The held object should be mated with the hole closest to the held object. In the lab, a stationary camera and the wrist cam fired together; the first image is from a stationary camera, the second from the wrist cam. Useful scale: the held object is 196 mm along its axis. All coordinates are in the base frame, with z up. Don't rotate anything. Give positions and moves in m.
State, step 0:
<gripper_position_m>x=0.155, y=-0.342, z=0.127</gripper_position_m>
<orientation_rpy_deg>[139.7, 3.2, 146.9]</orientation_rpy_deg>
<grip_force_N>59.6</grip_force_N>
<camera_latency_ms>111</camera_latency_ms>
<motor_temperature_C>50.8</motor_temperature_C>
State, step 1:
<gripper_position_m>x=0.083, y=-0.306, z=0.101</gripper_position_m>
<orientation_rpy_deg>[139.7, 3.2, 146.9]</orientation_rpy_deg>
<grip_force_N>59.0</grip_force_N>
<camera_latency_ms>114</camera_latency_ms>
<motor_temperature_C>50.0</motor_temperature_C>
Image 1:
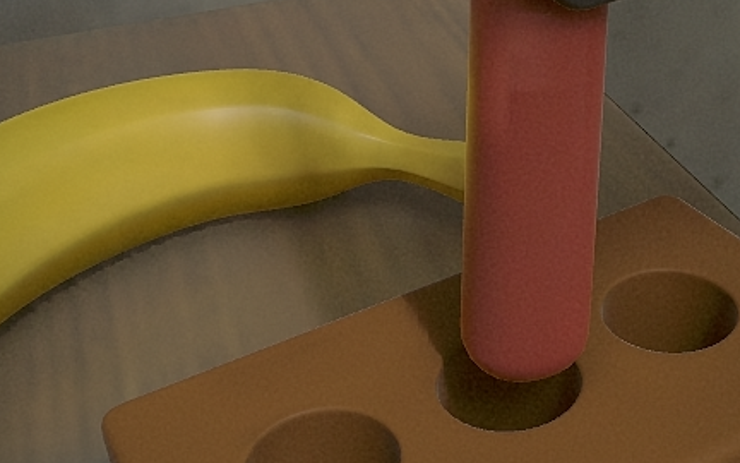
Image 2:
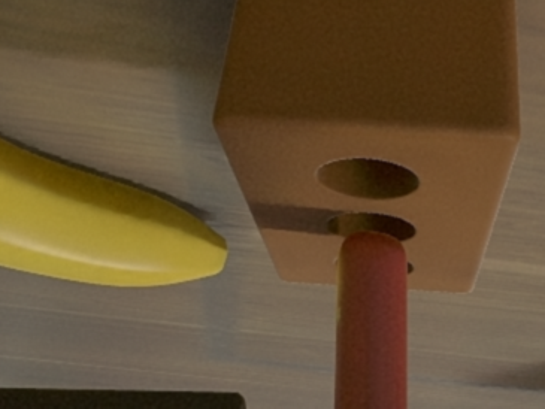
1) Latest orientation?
[139.7, 3.2, 146.9]
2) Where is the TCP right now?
x=0.083, y=-0.306, z=0.101
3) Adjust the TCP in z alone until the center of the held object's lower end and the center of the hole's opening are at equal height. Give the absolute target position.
x=0.083, y=-0.306, z=0.099
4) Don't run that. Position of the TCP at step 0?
x=0.155, y=-0.342, z=0.127
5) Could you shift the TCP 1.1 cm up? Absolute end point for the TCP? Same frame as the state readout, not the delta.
x=0.083, y=-0.306, z=0.112
